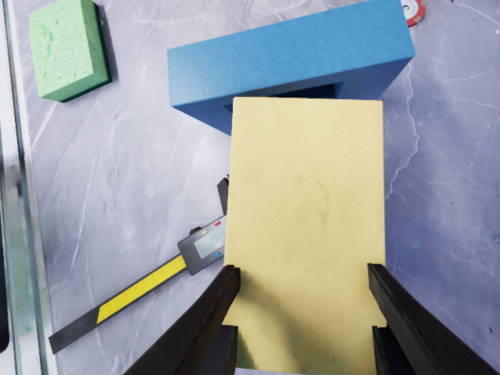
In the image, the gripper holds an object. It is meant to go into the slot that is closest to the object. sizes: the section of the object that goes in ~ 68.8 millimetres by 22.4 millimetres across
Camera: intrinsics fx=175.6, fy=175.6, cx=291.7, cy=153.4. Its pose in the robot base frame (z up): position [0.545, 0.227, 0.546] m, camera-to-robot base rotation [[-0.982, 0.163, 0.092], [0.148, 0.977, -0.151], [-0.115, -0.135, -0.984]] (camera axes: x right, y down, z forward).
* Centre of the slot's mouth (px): [284, 102]
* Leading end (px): [306, 105]
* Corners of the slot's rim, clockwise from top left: [222, 105], [344, 80], [338, 99], [238, 118]
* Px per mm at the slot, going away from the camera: 0.7
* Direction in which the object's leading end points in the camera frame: [0.03, -1.00, 0.09]
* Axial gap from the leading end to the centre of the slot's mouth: 11 mm
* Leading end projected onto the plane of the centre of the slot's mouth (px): [302, 85]
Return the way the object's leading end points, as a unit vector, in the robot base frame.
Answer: [-0.19, -0.98, 0.04]
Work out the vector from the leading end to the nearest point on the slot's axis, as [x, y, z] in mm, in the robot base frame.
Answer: [12.2, 0.0, -15.0]
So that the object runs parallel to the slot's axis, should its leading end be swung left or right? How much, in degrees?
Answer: Left, 11 degrees
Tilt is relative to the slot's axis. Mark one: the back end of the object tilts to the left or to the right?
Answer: left
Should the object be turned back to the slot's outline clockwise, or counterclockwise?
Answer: counterclockwise
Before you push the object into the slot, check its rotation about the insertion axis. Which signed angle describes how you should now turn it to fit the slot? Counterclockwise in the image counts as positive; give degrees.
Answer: +5°
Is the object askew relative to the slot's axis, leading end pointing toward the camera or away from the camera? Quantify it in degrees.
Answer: Toward, 3 degrees
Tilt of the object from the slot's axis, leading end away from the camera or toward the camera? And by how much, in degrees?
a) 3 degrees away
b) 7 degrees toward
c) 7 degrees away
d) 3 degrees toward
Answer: d
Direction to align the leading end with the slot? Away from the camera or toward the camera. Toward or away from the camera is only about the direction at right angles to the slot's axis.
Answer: Away
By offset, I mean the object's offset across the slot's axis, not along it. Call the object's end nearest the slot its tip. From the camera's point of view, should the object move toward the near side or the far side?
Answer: Toward the far side.
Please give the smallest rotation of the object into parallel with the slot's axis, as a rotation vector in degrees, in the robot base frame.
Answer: [2, 0, 11]
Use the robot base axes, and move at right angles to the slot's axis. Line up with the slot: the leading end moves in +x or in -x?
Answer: +x
